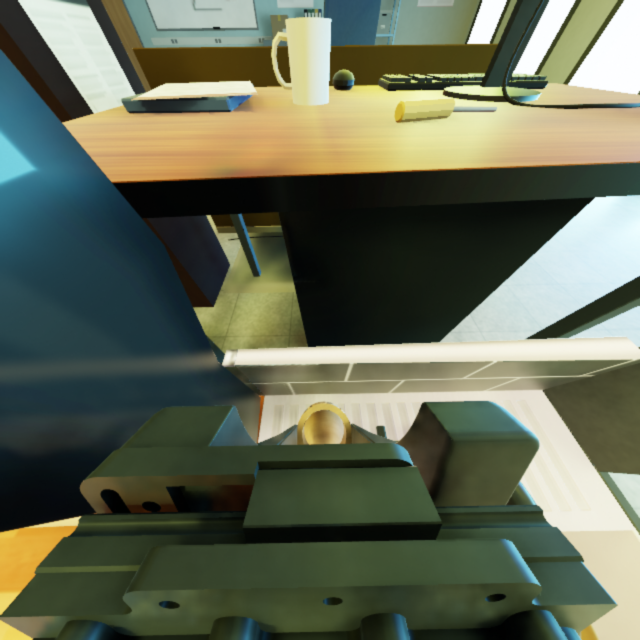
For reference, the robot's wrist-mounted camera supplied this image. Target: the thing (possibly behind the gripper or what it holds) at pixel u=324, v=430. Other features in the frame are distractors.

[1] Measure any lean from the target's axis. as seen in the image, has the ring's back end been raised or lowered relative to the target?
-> it's been lowered.
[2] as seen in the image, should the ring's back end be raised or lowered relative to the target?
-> it should be raised.
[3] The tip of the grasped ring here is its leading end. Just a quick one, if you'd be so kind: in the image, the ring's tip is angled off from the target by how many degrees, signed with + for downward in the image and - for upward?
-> -16°
